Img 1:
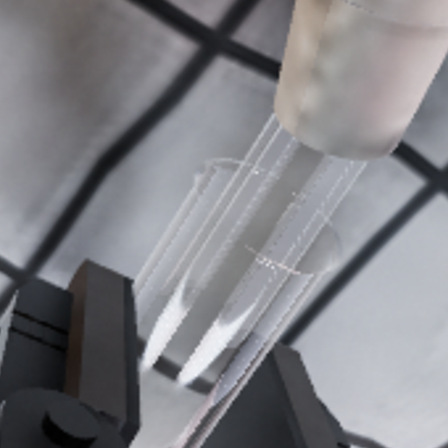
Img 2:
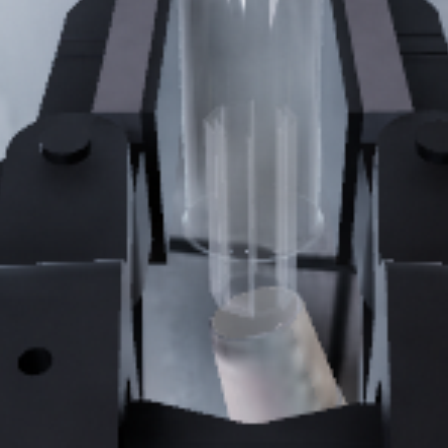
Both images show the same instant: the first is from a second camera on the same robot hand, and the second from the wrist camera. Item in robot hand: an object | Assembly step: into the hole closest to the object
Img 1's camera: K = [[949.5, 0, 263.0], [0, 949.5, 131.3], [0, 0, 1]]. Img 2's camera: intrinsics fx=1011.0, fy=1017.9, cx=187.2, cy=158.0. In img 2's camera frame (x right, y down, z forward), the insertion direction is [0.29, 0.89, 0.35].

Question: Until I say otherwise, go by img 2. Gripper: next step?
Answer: Swing the object's back end 14 degrees to the left and 8 degrees further from the camera, pivoting on its leading end. Shift the object 1 mm to the left and 2 mm nearer to the camera. Then slide it straight in.
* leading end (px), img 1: [324, 132]
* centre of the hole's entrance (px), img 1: [334, 124]
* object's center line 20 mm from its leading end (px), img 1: [240, 258]
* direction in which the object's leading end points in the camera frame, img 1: [0.50, -0.79, -0.36]
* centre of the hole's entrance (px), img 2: [254, 312]
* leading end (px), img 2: [253, 292]
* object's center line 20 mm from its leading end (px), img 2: [251, 177]
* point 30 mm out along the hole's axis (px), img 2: [197, 133]
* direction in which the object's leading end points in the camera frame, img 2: [0.04, 0.88, 0.46]
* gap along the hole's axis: 2 mm
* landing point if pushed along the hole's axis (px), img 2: [257, 305]
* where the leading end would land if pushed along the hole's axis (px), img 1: [330, 115]
